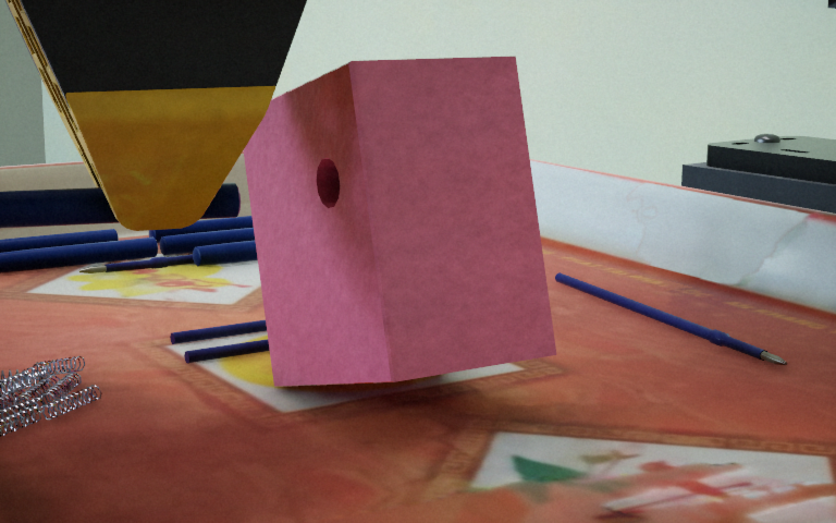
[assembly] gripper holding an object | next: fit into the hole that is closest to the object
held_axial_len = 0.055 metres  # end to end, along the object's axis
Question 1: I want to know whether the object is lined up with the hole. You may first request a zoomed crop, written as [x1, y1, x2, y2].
[210, 90, 400, 280]
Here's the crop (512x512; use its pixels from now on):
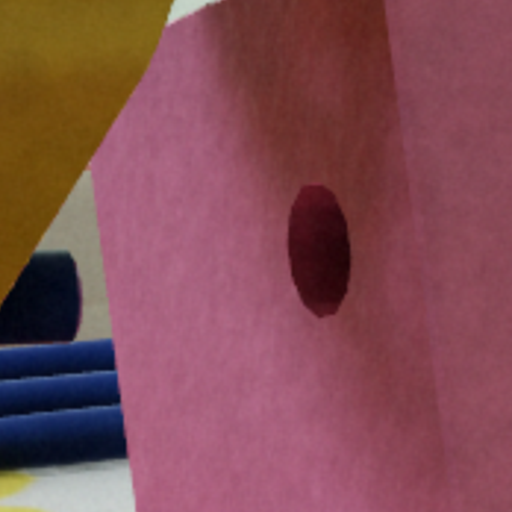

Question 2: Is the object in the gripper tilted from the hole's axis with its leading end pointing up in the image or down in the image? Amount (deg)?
Down, 2°

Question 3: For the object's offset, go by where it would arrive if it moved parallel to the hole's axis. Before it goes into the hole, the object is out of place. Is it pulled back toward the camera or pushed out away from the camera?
Pulled back

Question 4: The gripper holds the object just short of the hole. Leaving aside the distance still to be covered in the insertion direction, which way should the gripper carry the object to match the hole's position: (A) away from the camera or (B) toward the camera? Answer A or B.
A

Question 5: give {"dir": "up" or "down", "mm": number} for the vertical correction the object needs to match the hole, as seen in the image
{"dir": "up", "mm": 1.9}

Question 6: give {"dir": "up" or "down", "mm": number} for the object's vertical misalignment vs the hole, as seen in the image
{"dir": "down", "mm": 1.9}

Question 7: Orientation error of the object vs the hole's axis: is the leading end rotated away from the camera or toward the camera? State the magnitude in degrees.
Toward, 12°

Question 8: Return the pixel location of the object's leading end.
(75, 295)

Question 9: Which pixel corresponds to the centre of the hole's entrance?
(318, 249)

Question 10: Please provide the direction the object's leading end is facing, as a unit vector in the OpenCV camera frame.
[0.94, -0.06, 0.33]

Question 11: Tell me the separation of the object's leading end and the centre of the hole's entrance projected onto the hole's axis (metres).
0.0215 m

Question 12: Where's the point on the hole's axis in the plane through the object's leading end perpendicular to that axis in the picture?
(60, 270)

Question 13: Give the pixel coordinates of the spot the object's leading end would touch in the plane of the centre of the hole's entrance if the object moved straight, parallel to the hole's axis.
(334, 274)

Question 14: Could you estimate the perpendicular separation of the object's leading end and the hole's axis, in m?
0.0030 m
